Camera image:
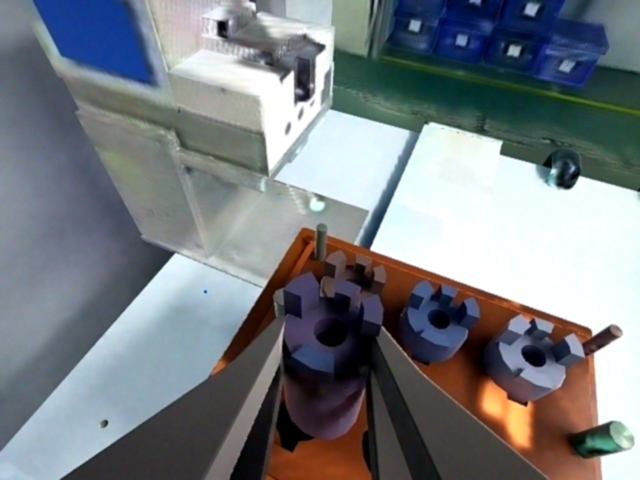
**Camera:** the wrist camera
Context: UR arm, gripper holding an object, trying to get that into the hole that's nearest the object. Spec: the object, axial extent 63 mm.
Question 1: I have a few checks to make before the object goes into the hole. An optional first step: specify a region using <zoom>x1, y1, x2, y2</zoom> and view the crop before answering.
<zoom>210, 220, 470, 480</zoom>
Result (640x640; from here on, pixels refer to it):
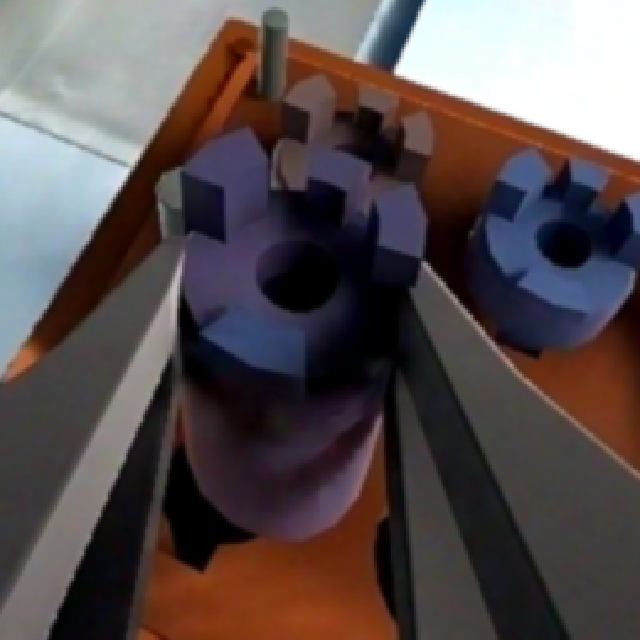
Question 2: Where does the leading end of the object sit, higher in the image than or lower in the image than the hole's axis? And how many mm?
0 mm
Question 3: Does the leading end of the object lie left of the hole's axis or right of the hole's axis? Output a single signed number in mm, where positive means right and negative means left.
9
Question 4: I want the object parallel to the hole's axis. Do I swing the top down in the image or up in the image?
Down
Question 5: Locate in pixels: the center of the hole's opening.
(224,460)
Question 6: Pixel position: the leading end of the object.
(278,446)
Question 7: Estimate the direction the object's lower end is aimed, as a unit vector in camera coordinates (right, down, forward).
[-0.02, 0.72, 0.69]
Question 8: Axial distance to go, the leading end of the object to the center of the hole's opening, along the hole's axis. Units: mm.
Can't tell exactly when looking along the axis: about 4 to 21 mm. A side view would settle it.
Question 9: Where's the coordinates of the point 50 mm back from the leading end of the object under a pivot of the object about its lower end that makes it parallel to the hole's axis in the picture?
(296,327)
